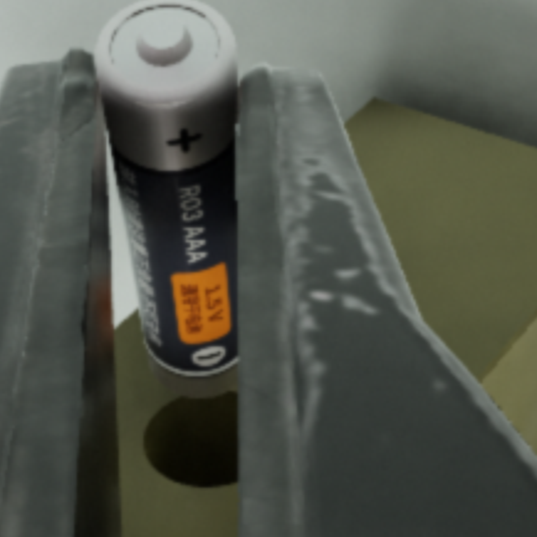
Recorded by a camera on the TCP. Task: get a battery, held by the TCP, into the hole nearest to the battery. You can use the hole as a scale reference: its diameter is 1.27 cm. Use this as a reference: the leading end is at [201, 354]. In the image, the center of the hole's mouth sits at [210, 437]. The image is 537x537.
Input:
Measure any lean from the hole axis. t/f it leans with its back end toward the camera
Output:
true

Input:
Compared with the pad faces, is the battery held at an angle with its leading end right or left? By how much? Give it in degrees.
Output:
0 deg

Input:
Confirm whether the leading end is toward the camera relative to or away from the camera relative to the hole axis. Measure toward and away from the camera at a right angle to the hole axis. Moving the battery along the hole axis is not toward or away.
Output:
away

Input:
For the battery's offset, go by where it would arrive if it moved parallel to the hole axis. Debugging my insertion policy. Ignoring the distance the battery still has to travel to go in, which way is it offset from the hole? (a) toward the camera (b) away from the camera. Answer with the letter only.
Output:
b

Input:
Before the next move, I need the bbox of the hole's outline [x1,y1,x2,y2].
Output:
[143, 390, 278, 487]

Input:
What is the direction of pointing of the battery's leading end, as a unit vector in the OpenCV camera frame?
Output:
[0.09, 0.54, 0.83]

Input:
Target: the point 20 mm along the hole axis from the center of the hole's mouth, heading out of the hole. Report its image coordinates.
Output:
[192, 270]

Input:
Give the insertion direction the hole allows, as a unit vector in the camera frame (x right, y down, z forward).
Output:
[0.10, 0.77, 0.64]

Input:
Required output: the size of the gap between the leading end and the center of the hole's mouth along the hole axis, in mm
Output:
5.3

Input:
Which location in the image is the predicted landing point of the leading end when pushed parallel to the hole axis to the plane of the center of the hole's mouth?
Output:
[206, 395]

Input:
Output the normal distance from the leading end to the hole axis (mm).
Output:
5.7
